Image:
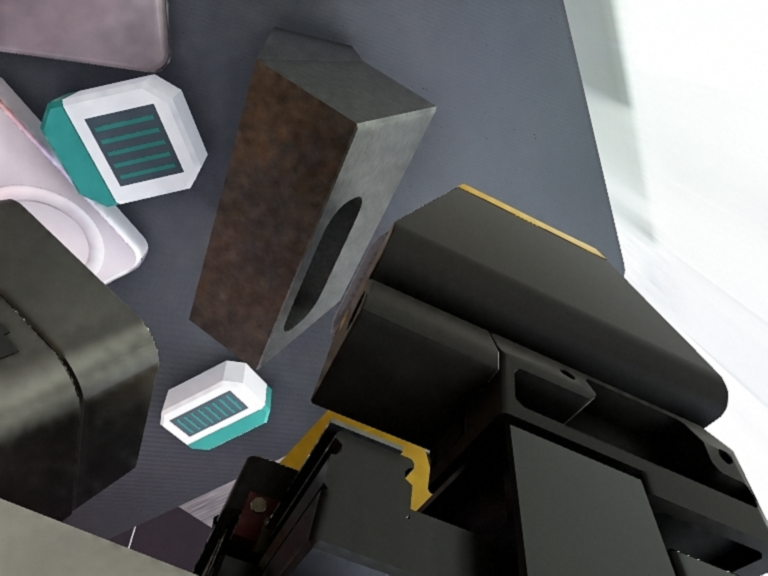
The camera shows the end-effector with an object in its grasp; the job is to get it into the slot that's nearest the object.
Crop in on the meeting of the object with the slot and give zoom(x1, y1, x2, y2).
zoom(140, 110, 430, 400)
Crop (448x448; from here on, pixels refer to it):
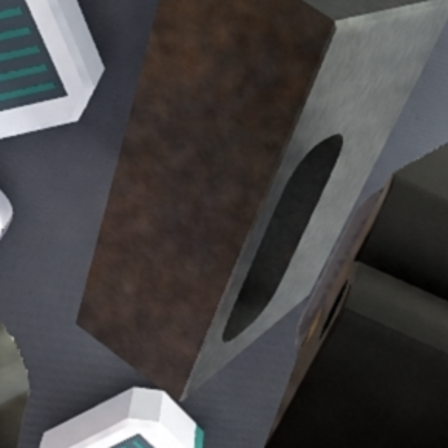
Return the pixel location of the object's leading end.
(332, 262)
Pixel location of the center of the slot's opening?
(280, 244)
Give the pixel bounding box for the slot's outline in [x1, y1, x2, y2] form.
[223, 134, 342, 341]
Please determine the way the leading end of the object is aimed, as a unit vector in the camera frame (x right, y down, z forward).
[-0.80, -0.58, 0.17]
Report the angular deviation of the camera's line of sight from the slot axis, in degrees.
74
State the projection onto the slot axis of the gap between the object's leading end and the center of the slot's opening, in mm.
12
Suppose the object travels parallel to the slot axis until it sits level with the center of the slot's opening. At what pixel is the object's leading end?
(287, 230)
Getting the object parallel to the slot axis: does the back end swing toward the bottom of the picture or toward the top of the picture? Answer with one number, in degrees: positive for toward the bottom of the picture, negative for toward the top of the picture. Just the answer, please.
-1
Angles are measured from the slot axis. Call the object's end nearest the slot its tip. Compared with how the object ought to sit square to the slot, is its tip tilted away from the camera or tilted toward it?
Away from the camera
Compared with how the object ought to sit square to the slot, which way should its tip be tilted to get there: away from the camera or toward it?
Toward it
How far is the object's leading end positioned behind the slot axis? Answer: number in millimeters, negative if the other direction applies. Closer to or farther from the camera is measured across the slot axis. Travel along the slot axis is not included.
-2
